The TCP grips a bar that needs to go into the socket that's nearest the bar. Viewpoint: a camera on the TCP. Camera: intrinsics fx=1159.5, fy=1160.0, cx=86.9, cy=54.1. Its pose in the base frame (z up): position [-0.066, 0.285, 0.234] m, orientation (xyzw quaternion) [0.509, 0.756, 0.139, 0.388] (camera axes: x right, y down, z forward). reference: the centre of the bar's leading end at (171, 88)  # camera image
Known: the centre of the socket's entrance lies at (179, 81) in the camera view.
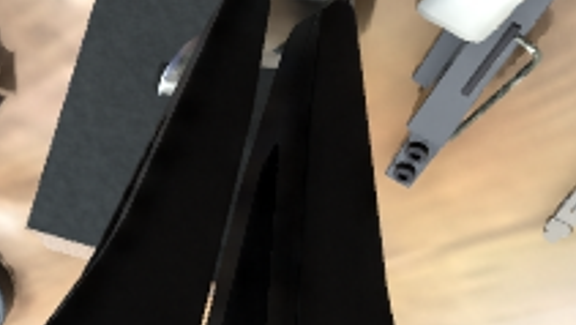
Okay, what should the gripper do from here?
Swing the bar's back end 6° to the left and 8° toward the top of the picture, pivoting on its leading end. Turn it 8° clockwise, as seen from its back end. Shift the bar 2 mm to the right and 4 mm toward the top of the picture. Then slide it straight in.
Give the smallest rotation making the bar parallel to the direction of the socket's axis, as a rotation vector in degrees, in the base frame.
[5, -5, 8]
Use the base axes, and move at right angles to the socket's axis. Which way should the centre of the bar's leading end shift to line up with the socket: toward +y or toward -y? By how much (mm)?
-y, 1 mm
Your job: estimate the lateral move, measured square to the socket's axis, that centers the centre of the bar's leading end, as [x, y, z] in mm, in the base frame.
[-2.3, -0.5, -3.9]
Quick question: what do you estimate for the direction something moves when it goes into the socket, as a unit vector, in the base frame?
[0.86, 0.00, -0.51]
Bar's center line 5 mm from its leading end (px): (174, 86)
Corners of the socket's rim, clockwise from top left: (160, 60), (207, 72), (199, 102), (151, 90)
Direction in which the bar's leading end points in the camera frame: [-0.03, 0.11, 0.99]
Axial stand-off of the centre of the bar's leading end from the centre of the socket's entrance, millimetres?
Unclear from nearly end-on: about 6 to 30 mm. A look from the side would help.
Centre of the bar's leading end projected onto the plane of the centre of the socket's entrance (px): (171, 102)
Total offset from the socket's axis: 5 mm
